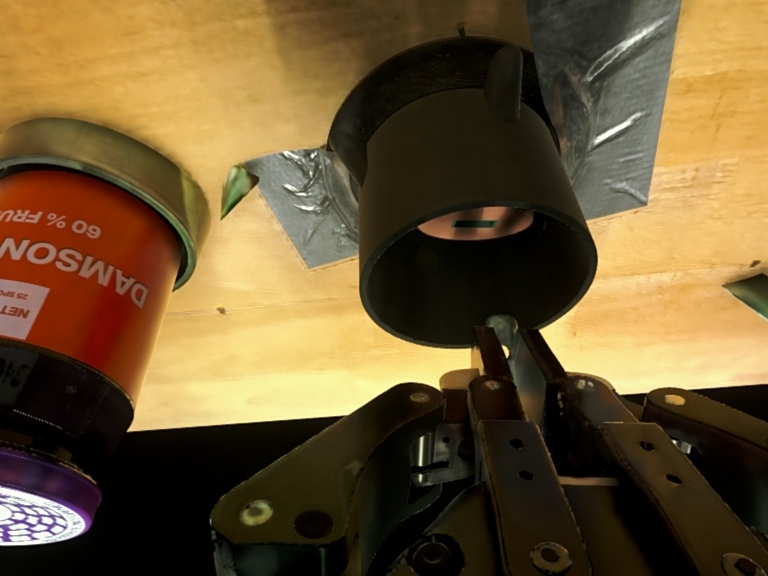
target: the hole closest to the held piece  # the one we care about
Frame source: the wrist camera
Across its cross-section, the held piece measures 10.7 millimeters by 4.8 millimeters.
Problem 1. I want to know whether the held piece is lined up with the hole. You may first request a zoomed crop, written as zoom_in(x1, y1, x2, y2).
zoom_in(400, 180, 600, 380)
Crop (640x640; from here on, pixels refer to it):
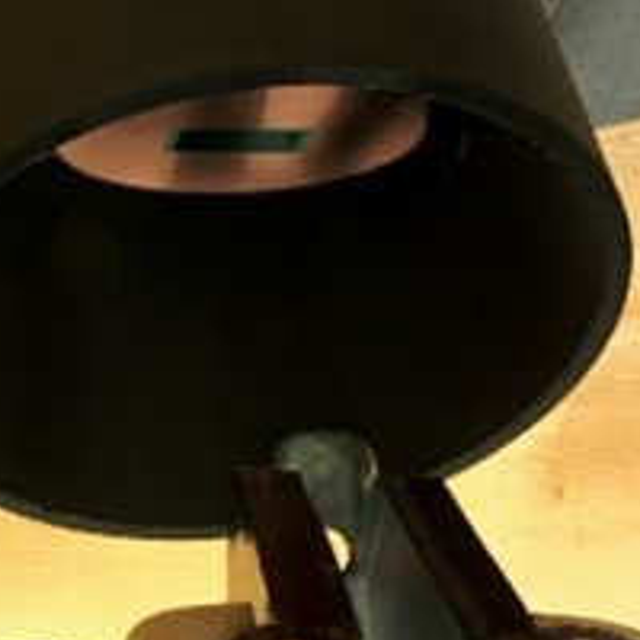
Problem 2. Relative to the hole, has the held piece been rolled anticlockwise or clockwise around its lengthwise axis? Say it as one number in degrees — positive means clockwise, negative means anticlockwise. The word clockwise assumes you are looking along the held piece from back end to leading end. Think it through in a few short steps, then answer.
Across its leading end, its midline runs from (280, 435) to (365, 431)
Matched to the hole, that would run from (280, 432) to (365, 434)
So it's rolled about 25° anticlockwise
So: -25
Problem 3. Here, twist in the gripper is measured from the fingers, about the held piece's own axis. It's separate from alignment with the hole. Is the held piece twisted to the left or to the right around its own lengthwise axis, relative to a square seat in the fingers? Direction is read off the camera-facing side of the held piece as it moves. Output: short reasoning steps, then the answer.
Across its leading end, its midline runs from (280, 435) to (365, 431)
Square in the fingers, that would run from (280, 433) to (365, 434)
So it's rolled about 24° to the left
So: Left
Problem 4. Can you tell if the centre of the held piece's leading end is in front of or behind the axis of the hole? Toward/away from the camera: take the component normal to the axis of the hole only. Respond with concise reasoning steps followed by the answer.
Leading end at (322, 433), hole at (237, 141)
Gap along the axis ≈ 34.2 mm
Pushed straight in, it lands at (311, 128)
Its miss has a component of 8.6 px toward the viewer
Scale that way ≈ 2.77 px/mm
Offset = 8.6 / 2.77 = 3.1 mm
So: In front
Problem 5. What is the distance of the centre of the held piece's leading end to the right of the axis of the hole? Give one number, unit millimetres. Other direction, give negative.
8.3
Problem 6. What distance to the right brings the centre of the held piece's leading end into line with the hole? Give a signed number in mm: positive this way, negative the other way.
-8.3
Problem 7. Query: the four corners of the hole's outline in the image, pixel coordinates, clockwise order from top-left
(180, 129), (305, 130), (291, 152), (171, 151)
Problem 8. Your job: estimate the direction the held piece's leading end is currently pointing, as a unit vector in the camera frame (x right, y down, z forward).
[0.02, -0.98, 0.20]
